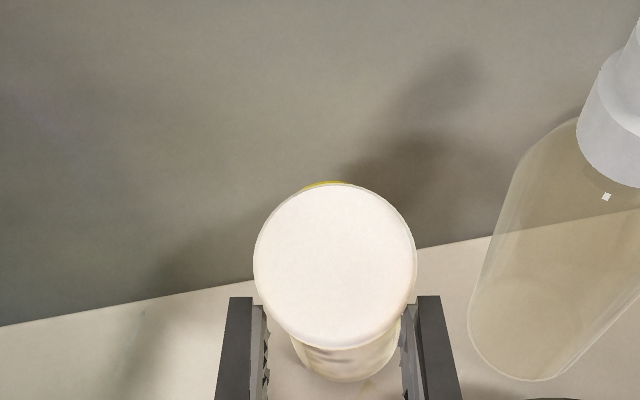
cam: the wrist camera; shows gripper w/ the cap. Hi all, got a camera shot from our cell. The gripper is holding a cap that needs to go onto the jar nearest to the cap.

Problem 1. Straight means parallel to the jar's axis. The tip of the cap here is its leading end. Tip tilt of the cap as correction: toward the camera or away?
As correction, the tip should be tilted 13° toward the camera.
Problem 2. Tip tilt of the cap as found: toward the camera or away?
As found, the tip is tilted 13° away from the camera.
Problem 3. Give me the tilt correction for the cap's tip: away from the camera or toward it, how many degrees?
Toward the camera, 13°
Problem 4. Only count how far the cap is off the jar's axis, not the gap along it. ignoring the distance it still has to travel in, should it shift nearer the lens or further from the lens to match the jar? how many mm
further from the lens, 14 mm
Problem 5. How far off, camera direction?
14 mm too close to the camera.
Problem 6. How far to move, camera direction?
14 mm away from the camera.
